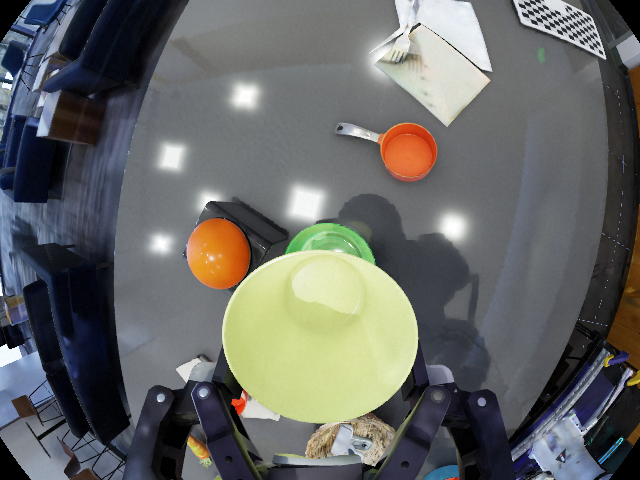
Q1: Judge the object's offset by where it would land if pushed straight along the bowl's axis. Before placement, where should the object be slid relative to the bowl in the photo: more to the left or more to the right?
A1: It should be slid more to the left.
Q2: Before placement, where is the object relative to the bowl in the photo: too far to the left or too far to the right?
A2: It's too far to the right.
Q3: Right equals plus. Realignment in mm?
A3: -16.6 mm
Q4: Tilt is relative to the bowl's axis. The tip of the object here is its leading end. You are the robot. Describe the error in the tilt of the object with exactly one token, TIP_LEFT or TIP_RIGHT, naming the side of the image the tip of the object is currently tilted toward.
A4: TIP_LEFT
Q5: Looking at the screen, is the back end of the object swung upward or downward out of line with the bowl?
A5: upward
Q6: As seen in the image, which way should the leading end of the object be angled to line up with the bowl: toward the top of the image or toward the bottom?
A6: top
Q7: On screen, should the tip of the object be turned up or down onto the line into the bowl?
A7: up
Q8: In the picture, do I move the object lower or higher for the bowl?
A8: Move it lower in the picture.
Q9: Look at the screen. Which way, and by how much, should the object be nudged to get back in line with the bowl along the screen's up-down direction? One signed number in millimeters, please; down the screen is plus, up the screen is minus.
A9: +14.7 mm
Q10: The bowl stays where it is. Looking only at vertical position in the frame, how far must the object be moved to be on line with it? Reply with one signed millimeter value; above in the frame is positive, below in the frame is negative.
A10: -14.7 mm
